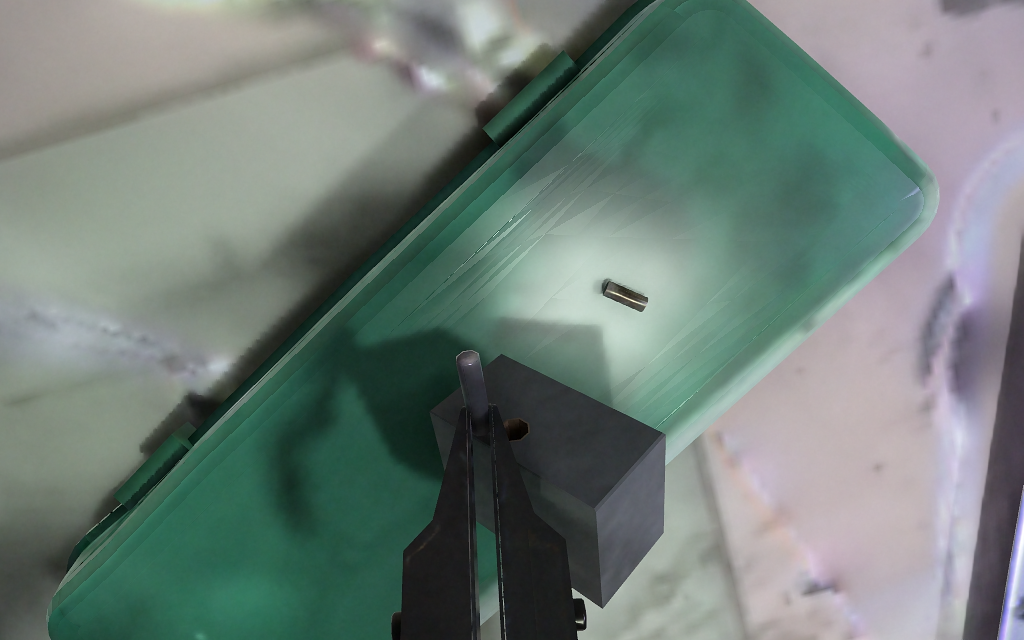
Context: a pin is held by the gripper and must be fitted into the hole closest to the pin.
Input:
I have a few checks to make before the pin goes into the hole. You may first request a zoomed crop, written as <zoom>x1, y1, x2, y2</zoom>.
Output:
<zoom>400, 320, 580, 500</zoom>
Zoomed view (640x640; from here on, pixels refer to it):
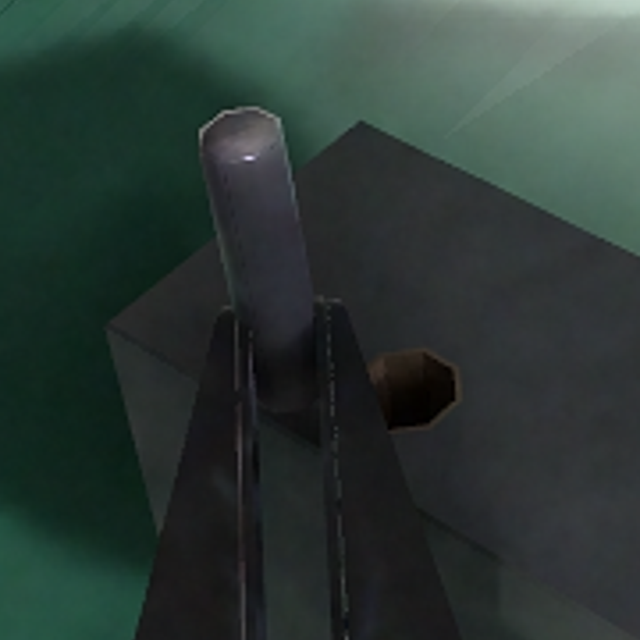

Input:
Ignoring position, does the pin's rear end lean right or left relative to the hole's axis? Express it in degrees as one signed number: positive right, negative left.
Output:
-0.4

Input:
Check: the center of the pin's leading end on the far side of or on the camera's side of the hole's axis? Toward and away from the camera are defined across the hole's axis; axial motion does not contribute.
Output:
camera's side

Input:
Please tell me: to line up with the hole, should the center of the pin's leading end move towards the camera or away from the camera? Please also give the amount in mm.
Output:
2 mm away

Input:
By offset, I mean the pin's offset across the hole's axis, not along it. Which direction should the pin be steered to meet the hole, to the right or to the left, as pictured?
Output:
It should be steered to the right.

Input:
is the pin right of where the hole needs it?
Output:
no

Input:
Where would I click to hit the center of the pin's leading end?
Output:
(290, 386)

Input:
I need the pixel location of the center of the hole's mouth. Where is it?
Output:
(404, 390)

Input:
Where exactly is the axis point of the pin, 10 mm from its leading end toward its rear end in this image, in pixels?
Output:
(265, 264)

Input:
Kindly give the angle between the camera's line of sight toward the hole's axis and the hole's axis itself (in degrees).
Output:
44.6

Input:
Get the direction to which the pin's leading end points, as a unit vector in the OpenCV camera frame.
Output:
[0.12, 0.79, 0.60]

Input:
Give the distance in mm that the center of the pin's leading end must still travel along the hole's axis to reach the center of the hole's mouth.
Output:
4 mm

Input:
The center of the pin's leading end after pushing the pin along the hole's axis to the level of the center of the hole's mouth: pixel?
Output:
(300, 435)

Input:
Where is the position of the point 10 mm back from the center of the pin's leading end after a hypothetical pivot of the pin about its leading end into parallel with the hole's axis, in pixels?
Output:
(266, 263)
